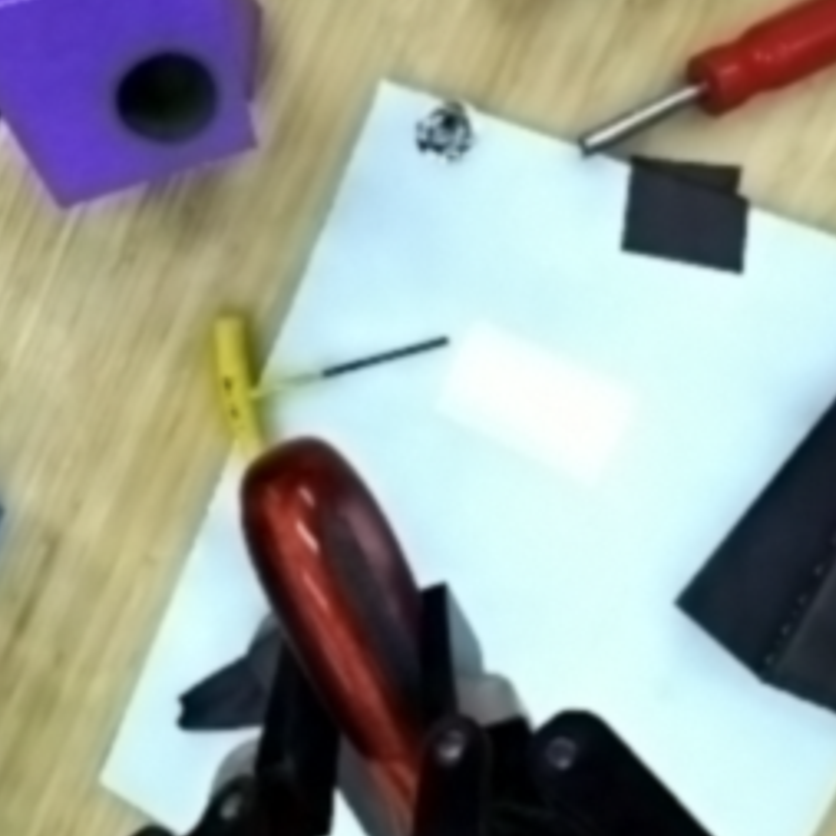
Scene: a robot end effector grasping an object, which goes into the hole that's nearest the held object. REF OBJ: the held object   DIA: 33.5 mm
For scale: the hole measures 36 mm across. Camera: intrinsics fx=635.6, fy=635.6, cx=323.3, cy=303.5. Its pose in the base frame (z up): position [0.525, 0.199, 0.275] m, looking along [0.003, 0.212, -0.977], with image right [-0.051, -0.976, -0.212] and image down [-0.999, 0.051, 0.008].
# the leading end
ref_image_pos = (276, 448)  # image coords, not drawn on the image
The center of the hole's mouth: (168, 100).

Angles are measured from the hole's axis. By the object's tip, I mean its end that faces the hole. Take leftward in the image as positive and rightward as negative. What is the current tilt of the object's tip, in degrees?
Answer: 6.4°
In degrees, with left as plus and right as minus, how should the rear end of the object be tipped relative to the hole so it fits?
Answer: +6.4°
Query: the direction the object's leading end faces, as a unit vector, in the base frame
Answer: [0.93, 0.34, 0.16]
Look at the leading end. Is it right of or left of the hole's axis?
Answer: Left
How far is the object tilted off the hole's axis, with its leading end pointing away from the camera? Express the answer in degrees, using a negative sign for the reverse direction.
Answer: -39.2
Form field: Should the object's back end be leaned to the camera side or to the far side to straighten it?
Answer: The back end should be leaned 39.2° to the camera side.
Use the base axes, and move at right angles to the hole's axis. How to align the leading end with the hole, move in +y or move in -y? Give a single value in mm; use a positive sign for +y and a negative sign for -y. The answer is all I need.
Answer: -3
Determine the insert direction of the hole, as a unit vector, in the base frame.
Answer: [0.76, 0.41, -0.50]
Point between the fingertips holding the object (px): (378, 635)
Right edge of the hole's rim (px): (216, 86)
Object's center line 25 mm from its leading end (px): (321, 542)
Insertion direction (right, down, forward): [-0.34, -0.75, 0.57]
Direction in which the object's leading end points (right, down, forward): [-0.42, -0.91, -0.08]
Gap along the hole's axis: 142 mm
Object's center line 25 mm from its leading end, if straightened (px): (311, 553)
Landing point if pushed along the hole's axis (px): (160, 102)
